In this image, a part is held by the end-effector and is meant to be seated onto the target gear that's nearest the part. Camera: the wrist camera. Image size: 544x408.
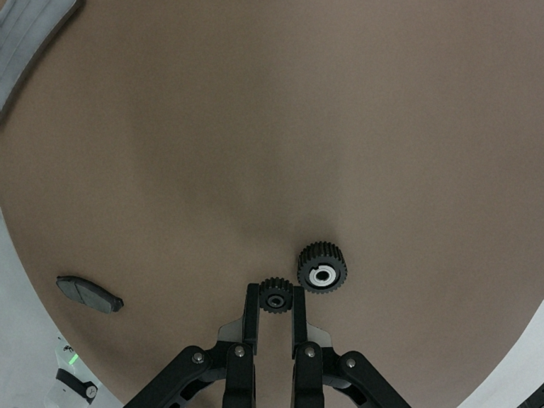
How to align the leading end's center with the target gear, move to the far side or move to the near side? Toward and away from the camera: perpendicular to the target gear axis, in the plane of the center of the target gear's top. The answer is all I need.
Near side

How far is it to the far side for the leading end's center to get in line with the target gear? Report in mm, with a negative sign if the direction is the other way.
-1.5
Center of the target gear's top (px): (322, 276)
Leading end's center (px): (276, 290)
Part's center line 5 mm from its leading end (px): (276, 296)
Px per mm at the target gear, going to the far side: 1.2
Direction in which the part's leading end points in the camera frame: [0.07, -0.35, 0.93]
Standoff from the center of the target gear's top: 11.6 mm
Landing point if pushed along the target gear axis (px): (278, 279)
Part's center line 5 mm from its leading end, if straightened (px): (275, 296)
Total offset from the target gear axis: 28.6 mm
